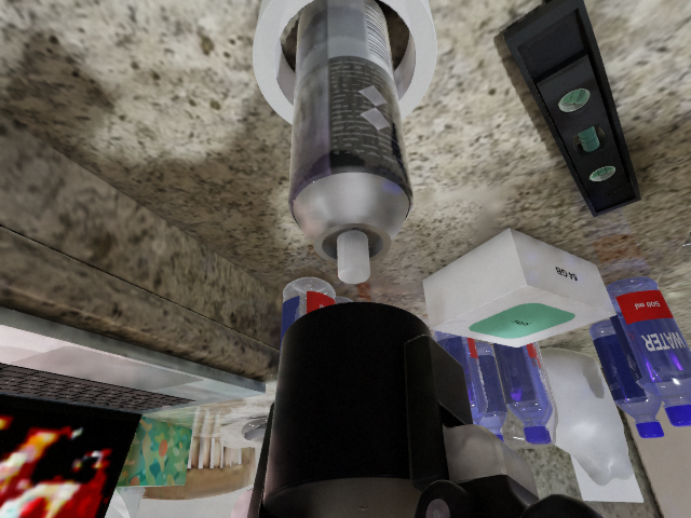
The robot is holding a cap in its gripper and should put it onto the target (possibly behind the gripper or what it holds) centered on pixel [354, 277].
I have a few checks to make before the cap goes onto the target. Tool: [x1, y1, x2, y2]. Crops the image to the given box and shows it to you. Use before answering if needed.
[180, 150, 490, 460]
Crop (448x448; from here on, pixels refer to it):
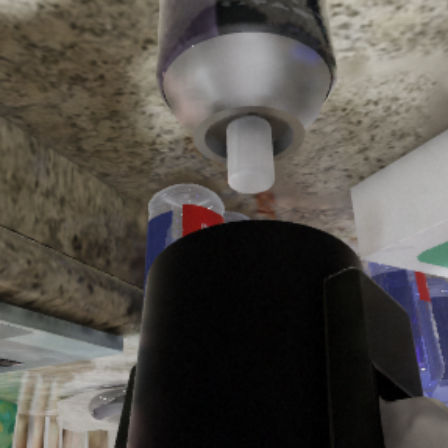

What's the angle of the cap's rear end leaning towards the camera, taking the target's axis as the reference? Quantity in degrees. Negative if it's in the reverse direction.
15

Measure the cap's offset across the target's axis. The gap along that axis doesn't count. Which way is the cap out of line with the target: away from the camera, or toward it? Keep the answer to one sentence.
It is out of line away from the camera.

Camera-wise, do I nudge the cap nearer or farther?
nearer
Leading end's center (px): (255, 286)
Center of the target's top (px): (251, 185)
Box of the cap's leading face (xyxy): [146, 218, 364, 339]
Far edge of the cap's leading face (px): (258, 339)
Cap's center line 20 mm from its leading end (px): (258, 368)
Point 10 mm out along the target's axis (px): (253, 221)
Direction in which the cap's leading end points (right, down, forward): [-0.01, -0.70, 0.71]
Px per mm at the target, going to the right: 3.9
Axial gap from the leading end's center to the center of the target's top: 25.5 mm
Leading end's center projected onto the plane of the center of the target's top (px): (251, 191)
